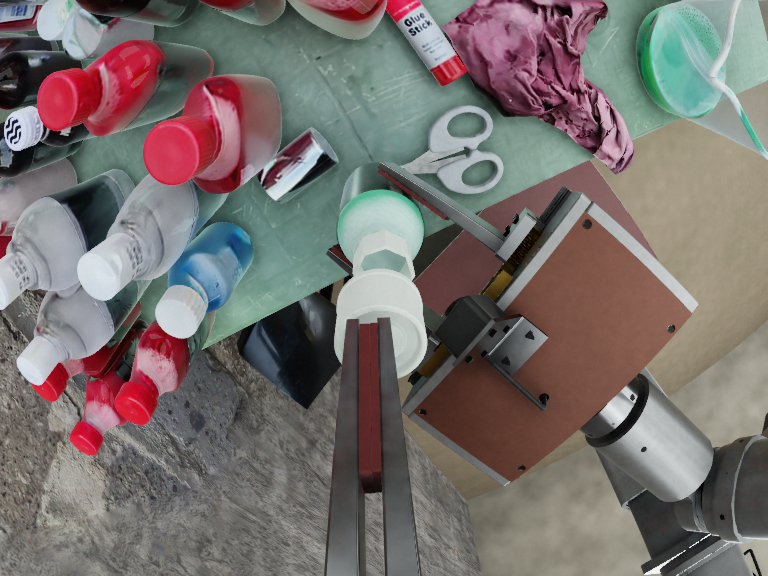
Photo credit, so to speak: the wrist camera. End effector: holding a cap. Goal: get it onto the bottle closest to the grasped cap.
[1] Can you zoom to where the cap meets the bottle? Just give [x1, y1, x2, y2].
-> [320, 220, 500, 400]
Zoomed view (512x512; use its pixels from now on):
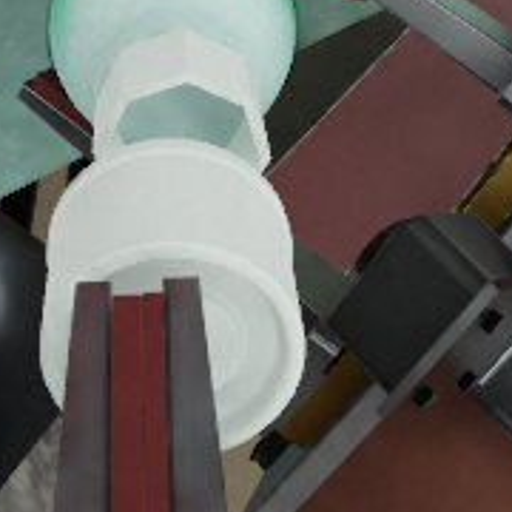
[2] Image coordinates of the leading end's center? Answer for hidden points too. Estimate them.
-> (169, 244)
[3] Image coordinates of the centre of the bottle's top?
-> (182, 154)
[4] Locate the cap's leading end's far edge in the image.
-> (176, 343)
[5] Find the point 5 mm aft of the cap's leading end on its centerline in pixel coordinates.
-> (169, 263)
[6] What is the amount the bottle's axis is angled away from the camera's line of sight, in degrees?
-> 29°
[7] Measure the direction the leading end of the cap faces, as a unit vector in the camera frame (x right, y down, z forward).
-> [-0.02, -0.45, 0.89]
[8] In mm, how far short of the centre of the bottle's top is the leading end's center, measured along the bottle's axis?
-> 20.7 mm
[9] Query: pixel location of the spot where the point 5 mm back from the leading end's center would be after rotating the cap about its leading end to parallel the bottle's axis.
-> (170, 266)
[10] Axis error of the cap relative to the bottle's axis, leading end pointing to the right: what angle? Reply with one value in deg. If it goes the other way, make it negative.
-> +1
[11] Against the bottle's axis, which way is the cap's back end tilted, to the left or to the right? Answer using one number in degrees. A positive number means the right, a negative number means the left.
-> -1
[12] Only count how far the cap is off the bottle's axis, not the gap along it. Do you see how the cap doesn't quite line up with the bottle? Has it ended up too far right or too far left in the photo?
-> It's ended up too far left.
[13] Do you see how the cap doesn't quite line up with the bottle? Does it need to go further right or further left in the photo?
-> It needs to go further right.
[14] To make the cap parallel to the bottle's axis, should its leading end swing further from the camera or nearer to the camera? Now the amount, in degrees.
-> nearer, 4°
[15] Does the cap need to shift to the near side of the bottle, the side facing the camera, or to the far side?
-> near
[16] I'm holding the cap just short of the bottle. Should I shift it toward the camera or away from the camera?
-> I should shift it toward the camera.
